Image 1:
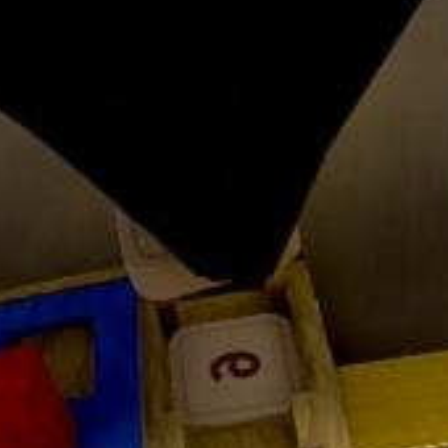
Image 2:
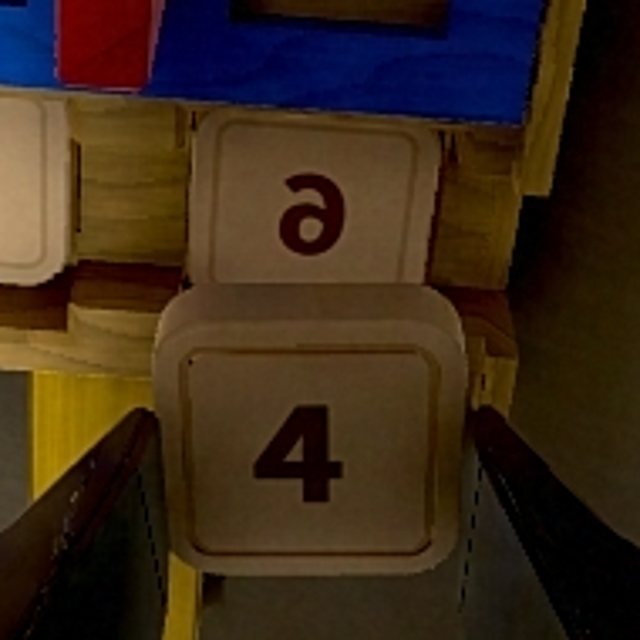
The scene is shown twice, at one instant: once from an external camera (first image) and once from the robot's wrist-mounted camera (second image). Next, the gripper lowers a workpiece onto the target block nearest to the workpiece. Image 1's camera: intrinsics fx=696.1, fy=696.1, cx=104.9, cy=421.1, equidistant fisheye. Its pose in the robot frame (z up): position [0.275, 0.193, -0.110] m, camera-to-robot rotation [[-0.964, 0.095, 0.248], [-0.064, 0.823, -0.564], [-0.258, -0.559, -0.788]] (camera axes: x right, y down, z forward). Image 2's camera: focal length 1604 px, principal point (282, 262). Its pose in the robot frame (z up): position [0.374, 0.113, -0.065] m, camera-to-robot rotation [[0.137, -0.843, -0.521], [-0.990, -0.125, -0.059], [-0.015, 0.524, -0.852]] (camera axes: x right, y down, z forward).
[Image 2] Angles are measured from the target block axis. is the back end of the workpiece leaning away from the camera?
no
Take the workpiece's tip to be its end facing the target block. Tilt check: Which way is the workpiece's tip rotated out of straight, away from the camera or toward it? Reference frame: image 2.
The tip is rotated 4° away from the camera.
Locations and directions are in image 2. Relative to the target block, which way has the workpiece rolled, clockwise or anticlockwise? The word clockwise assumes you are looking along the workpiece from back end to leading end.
anticlockwise
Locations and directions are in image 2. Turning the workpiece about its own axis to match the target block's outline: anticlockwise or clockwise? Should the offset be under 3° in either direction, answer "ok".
clockwise
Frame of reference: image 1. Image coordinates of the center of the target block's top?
(234, 366)
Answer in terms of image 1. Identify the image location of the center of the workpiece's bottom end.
(207, 231)
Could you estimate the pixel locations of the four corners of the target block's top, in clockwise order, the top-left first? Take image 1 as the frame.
(165, 328), (288, 308), (311, 410), (172, 431)
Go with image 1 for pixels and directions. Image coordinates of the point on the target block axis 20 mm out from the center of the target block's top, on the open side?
(221, 300)
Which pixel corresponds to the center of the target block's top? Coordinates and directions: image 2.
(310, 213)
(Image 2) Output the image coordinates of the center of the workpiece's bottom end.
(310, 410)
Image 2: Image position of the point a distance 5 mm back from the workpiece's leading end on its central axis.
(309, 439)
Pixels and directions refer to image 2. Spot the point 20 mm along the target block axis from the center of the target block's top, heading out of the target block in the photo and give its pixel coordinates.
(310, 309)
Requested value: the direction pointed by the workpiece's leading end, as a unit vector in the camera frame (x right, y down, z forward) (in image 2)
[0.02, -0.47, 0.89]
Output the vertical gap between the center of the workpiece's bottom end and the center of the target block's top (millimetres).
37.5
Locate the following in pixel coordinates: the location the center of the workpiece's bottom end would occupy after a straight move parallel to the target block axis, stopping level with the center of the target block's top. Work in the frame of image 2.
(310, 213)
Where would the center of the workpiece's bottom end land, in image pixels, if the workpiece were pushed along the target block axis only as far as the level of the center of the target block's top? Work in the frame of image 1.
(233, 366)
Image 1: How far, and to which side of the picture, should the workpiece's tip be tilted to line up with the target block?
4° to the left
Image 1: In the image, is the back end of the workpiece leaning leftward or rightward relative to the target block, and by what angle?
Leftward, 4°
